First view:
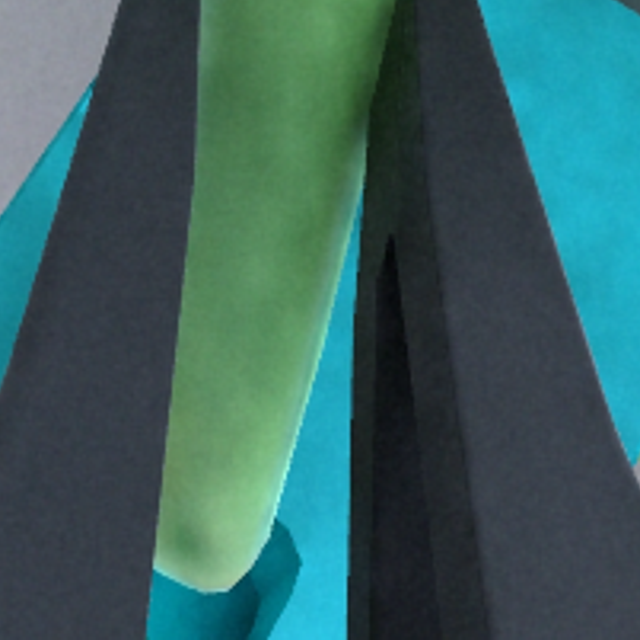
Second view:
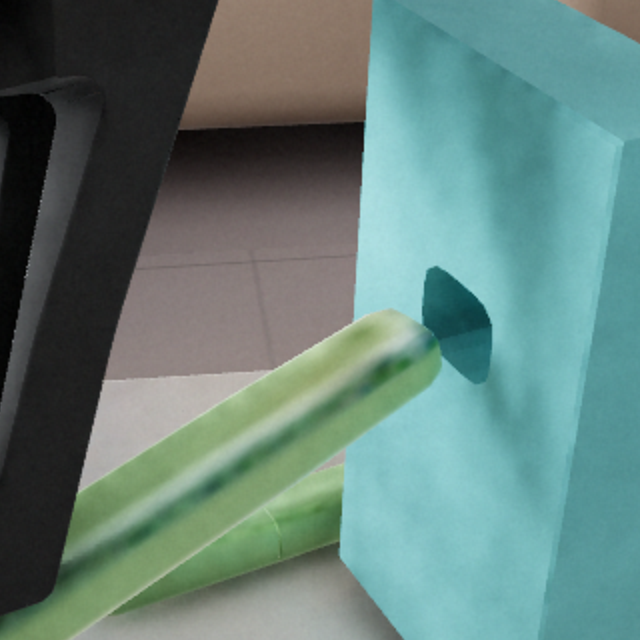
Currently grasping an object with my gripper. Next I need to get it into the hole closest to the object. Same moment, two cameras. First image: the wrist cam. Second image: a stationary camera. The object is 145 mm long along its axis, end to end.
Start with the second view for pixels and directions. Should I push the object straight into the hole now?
Not yet. Tilt the object's tail end 16° up in the image and 2° away from the camera, pivoting on its leading end. Then guide it straight in.
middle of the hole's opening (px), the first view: (184,557)
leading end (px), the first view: (181,535)
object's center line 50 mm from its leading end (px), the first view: (245,176)
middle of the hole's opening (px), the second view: (455,324)
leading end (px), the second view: (417,337)
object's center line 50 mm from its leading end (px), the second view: (136,523)
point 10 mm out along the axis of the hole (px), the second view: (399,339)
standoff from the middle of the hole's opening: 7.7 mm
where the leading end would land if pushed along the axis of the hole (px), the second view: (461,325)
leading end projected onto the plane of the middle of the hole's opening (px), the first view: (166,554)

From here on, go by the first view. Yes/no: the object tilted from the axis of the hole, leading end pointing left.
no
